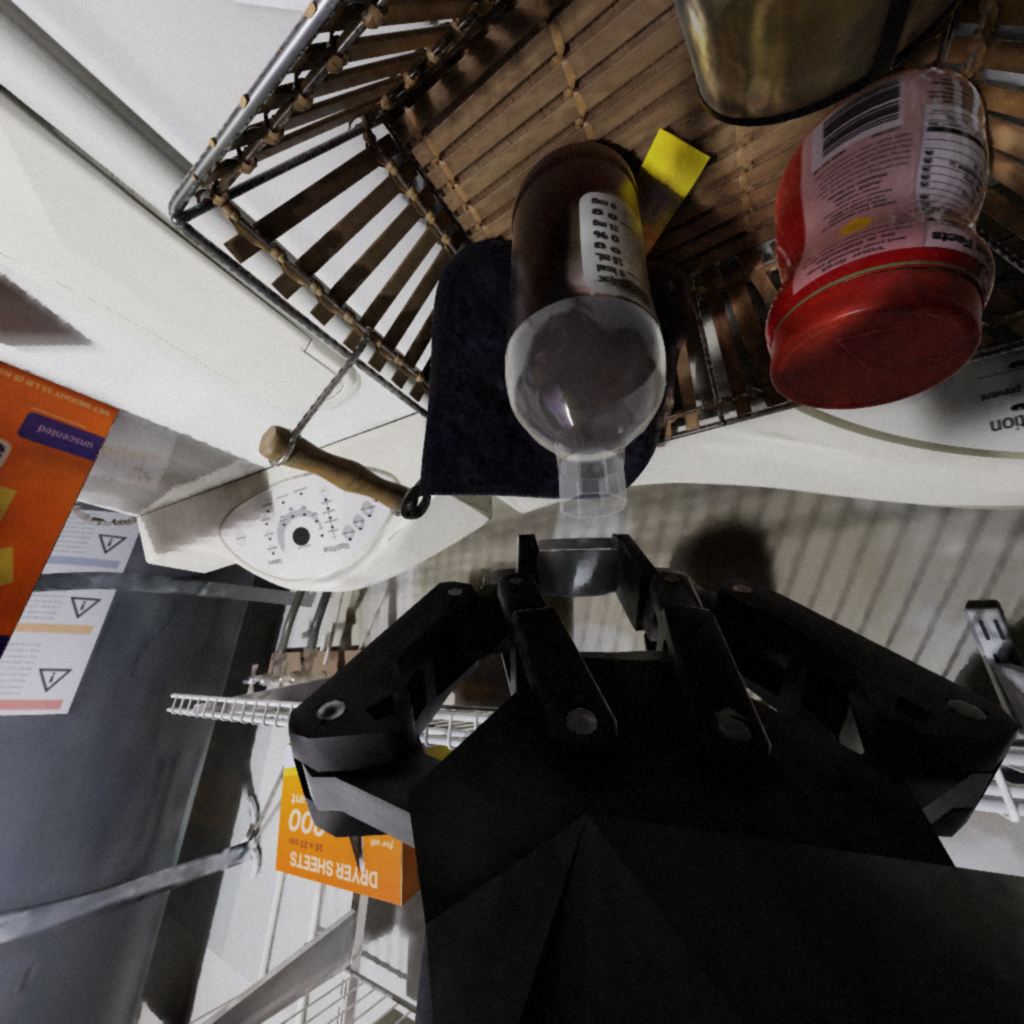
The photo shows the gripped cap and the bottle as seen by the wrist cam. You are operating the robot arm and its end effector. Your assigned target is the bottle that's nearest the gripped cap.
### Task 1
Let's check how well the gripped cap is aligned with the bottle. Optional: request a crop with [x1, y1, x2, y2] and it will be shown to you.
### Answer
[520, 450, 680, 610]
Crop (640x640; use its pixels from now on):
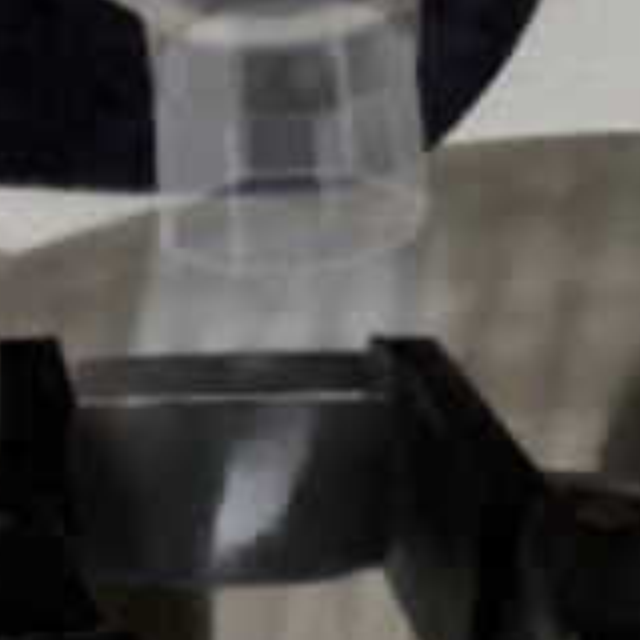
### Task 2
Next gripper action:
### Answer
Tilt the gripped cap's tail end 17.6° closer to the camera, pivoting on its leading end. Shift the gripped cap 7 mm right and 6 mm closer to the camera. Then guide it straight on.
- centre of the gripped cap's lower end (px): (228,355)
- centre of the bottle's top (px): (290,225)
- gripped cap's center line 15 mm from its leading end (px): (234,510)
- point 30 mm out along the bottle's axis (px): (311,536)
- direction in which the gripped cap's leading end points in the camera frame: [-0.02, -1.00, 0.09]
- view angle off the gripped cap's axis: 88.8°
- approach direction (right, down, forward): [0.02, -0.92, 0.39]
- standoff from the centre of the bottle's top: 11 mm
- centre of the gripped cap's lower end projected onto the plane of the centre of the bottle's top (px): (223,254)
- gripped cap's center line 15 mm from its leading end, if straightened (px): (236,506)
